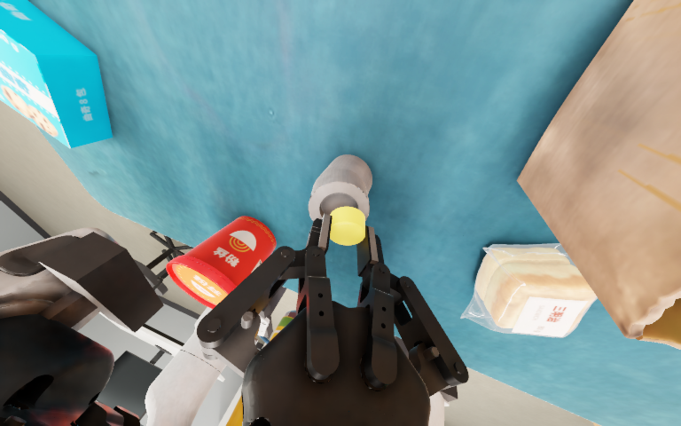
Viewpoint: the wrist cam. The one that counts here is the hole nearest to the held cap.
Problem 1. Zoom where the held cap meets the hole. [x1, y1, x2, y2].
[300, 140, 410, 250]
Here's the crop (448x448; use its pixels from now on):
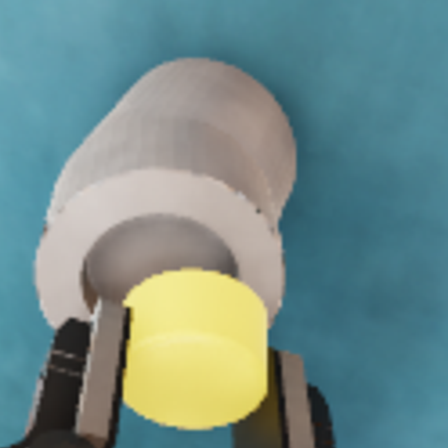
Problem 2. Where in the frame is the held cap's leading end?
[193, 321]
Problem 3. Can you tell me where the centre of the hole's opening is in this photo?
[160, 284]
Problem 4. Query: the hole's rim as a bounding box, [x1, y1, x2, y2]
[80, 213, 240, 347]
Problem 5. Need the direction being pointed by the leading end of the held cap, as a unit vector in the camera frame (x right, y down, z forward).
[0.07, -0.72, 0.69]
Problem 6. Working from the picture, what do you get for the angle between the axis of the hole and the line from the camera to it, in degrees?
33°
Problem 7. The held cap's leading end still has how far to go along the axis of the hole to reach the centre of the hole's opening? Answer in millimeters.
18 mm
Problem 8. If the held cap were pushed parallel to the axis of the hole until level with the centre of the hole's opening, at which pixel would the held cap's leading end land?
[192, 277]
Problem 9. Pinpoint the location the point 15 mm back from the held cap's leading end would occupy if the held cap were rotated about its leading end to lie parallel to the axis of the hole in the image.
[195, 365]
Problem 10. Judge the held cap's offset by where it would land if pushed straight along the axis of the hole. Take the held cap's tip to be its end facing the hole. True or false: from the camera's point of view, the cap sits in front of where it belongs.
True
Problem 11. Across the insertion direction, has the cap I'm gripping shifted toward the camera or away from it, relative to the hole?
It has shifted toward the camera.
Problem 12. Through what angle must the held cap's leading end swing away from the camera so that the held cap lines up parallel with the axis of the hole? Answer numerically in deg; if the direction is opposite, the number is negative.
13
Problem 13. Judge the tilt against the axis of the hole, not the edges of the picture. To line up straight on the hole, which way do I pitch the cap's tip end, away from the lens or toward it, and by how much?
Away from the lens, 13°
